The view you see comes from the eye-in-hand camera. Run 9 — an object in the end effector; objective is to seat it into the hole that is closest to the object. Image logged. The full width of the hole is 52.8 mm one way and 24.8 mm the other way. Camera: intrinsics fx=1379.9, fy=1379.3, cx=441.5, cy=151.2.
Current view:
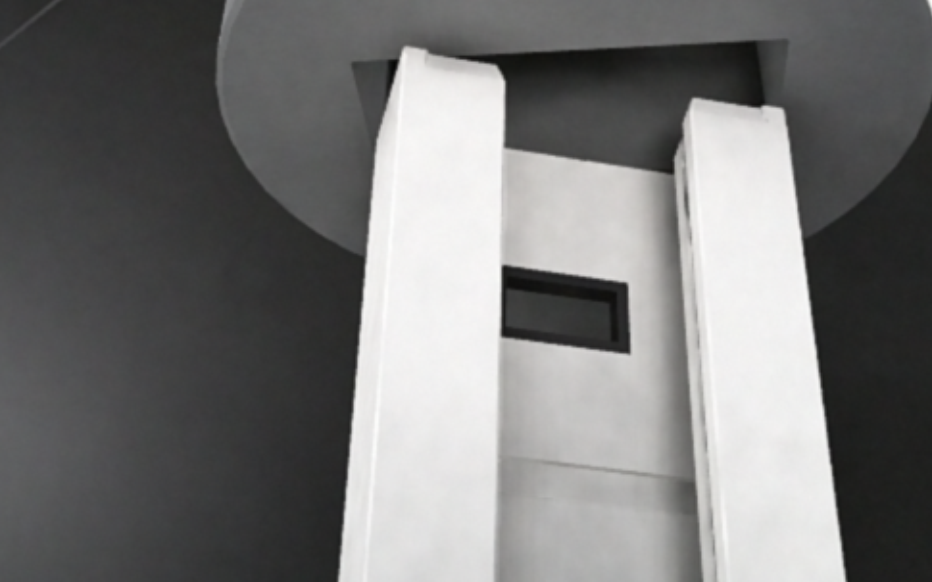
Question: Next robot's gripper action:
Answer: Turn the object 18.1° counterclockwise, as seen from its tail end. Then push it straight in.
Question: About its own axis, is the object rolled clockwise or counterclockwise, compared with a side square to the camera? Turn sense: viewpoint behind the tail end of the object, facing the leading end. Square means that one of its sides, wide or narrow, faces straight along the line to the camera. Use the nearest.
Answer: Clockwise
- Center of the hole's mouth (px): (570,115)
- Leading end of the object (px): (575,123)
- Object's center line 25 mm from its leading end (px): (578,295)
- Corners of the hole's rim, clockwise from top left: (350,61), (789,38), (773,164), (380,181)
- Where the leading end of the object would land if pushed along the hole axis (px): (575,115)
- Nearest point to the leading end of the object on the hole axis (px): (570,123)
